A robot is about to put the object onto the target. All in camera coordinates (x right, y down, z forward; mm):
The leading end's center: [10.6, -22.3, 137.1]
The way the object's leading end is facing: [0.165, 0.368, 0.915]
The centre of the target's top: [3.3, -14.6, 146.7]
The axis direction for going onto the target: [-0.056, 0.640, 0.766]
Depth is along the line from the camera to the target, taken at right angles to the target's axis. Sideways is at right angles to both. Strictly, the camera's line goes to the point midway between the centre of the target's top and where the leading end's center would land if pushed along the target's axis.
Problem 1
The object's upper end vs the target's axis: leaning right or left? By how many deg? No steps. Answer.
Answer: left, 10 deg

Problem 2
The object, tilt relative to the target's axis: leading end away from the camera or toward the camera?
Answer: away

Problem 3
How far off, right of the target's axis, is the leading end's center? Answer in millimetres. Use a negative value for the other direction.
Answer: 6.6
